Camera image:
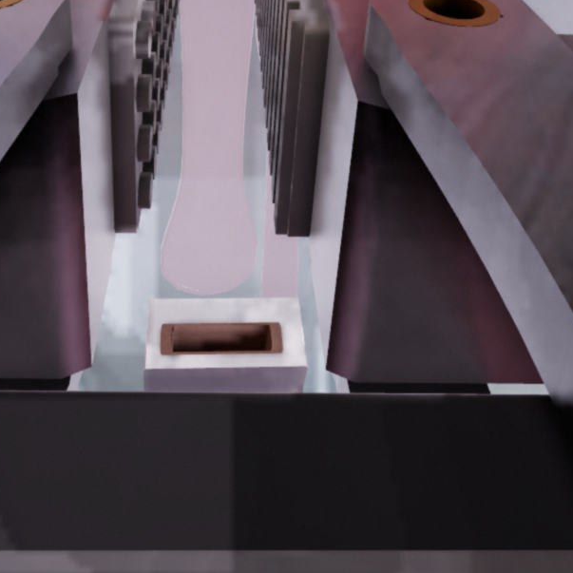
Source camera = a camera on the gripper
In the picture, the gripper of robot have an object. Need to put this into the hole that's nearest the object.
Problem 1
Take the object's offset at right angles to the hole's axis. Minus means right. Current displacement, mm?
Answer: 5 mm
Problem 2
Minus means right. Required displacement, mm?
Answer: -5 mm
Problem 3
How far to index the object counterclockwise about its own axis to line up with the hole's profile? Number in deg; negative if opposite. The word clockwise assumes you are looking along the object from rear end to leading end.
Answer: -2
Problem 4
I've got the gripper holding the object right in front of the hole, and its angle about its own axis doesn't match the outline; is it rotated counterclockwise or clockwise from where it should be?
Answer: It's rotated 2° counterclockwise from where it should be.
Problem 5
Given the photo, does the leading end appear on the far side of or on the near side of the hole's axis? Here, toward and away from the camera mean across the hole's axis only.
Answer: Near side
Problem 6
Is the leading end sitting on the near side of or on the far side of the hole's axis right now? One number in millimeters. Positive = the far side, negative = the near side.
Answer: -8
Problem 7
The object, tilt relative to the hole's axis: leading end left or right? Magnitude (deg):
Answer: 1° right
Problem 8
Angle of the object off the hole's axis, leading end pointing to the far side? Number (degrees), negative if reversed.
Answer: +5
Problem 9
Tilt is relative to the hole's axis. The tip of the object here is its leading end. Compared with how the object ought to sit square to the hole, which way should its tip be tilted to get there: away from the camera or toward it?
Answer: Toward it
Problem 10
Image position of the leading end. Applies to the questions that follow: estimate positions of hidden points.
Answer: x=207, y=292
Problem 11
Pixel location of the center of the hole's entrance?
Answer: x=221, y=338
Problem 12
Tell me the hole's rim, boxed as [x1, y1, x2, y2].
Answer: [170, 325, 272, 352]
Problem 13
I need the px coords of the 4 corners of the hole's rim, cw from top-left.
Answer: x=171, y=326, x=270, y=325, x=272, y=350, x=170, y=352
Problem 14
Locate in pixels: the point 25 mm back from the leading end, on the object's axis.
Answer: x=209, y=235
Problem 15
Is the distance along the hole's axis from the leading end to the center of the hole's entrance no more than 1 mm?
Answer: No
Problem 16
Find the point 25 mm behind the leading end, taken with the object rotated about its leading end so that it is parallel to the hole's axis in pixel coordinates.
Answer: x=212, y=226
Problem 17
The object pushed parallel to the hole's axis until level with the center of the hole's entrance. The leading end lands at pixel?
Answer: x=202, y=364
